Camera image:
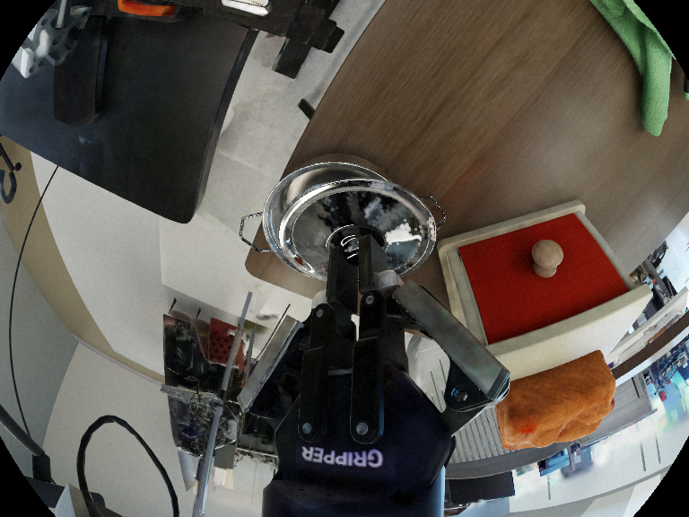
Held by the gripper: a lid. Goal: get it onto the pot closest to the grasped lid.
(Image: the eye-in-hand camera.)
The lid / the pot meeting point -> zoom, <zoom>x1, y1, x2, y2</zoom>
<zoom>220, 90, 530, 400</zoom>
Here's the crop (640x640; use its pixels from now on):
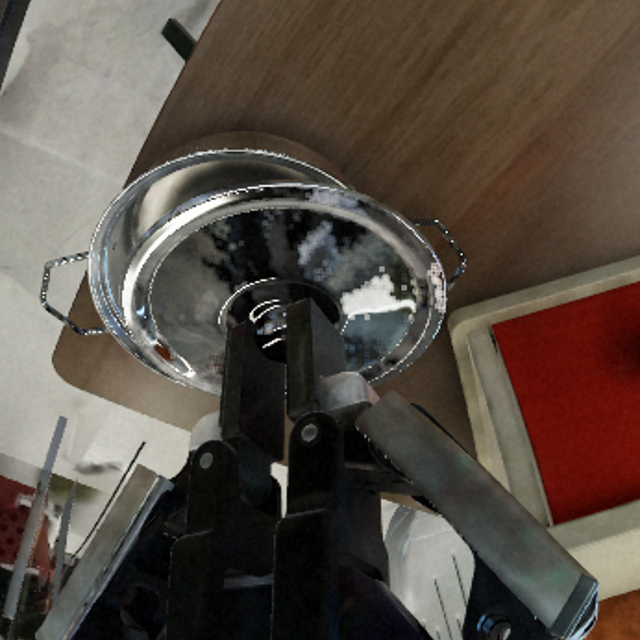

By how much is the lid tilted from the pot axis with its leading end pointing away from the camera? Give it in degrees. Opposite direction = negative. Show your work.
If it were straight, the lid would be seen about 41° from end-on
It's seen about 49° from end-on
Its back end leans 49 - 41 = 8° away from the camera, so its leading end points toward the camera
Final answer: -8

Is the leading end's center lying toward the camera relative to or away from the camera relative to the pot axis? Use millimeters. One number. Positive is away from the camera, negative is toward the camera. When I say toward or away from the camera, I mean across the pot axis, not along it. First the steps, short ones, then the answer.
Leading end at x=282, y=313, pot at x=240, y=293
Gap along the axis ≈ 9.9 mm
Pushed straight on, it lands at x=283, y=292
Its miss has a component of 3.7 px toward the camera
Scale that way ≈ 2.48 px/mm
Offset = 3.7 / 2.48 = 1.5 mm
Final answer: -1.5

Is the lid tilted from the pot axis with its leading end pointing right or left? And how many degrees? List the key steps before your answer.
Leading end at x=282, y=313
10 mm back along its center line: x=282, y=339
If it were straight, that would be at x=282, y=336
The difference has a component of 0.7 px right
At about 3.47 px/mm, that's 0.7 / 3.47 = 0.2 mm
Its back end leans asin(0.2 / 10) = 1° that way, so its leading end points left
Final answer: Left, 1 deg
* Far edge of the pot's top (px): x=237, y=396
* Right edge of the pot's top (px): x=395, y=304
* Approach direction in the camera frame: [0.04, -0.70, 0.71]
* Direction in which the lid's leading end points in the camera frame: [0.03, -0.79, 0.61]
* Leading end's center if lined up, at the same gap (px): x=237, y=314
